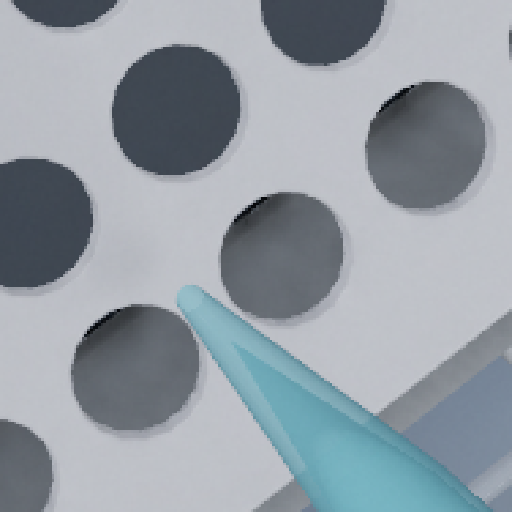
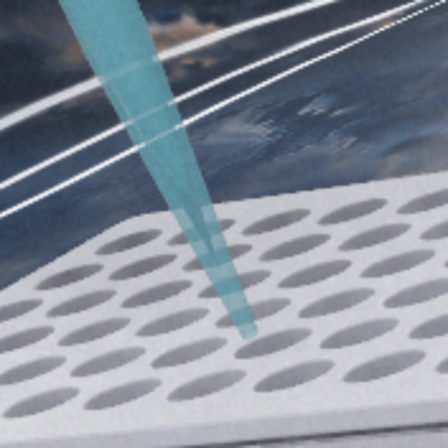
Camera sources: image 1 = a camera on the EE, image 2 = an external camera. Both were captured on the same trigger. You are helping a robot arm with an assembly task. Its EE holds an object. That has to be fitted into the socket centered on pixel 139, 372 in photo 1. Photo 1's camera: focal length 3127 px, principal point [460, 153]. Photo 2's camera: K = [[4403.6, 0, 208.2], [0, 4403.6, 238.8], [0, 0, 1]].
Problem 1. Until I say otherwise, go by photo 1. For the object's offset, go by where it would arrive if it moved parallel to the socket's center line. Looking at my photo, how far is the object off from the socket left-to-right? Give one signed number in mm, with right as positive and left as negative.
+2.3 mm
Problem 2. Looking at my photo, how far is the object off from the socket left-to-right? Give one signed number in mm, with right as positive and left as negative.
+2.3 mm
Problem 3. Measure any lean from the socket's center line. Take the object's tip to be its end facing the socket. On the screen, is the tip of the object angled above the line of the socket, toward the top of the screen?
Yes
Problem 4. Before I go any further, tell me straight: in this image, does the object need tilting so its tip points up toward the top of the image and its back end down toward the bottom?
No
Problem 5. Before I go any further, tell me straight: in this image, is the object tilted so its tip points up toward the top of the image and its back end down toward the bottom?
Yes
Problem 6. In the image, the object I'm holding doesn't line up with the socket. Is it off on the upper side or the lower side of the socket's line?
upper
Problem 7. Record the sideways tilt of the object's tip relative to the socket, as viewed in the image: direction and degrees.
Left, 7.2°
